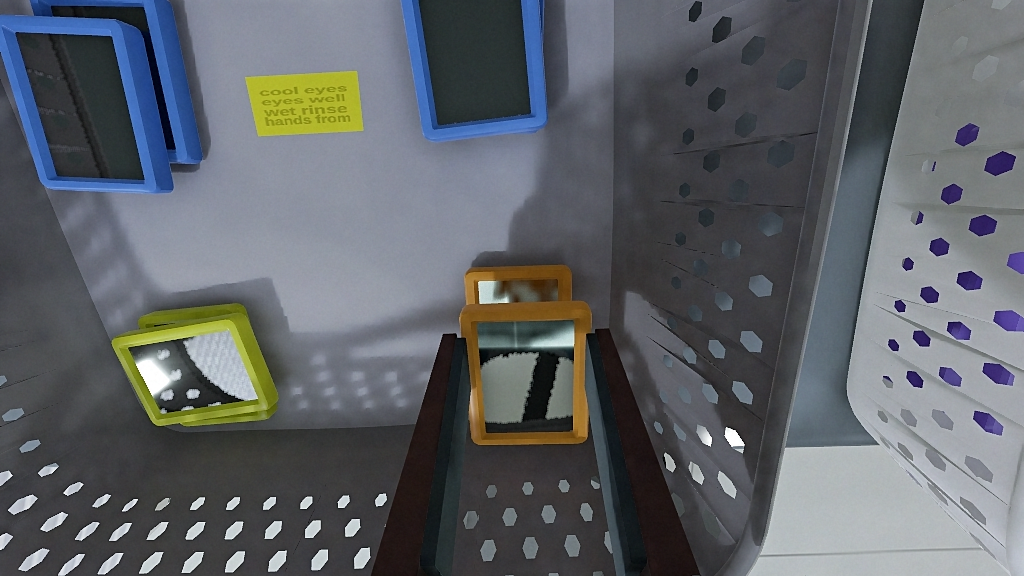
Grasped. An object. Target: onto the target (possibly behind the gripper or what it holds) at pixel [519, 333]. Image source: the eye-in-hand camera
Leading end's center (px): [527, 370]
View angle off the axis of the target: 23°
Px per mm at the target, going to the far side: 2.3
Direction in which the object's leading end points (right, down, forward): [0.03, -0.34, 0.94]
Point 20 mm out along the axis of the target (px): [520, 356]
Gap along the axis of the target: 20.8 mm
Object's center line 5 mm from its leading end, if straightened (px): [527, 378]
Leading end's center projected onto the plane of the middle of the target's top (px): [525, 345]
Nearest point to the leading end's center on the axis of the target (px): [520, 357]

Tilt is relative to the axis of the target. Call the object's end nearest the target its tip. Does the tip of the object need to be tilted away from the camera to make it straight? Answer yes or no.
yes

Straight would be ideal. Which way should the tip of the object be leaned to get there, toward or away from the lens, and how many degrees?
Away from the lens, 4°

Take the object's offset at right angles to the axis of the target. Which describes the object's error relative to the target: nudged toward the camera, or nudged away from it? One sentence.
It's nudged away from the camera.

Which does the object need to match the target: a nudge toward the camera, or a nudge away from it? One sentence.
It needs a nudge toward the camera.

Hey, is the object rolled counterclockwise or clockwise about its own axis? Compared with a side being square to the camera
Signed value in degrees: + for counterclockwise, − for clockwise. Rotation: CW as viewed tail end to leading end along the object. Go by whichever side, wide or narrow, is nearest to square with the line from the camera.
1

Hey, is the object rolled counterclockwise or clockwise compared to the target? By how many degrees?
0°
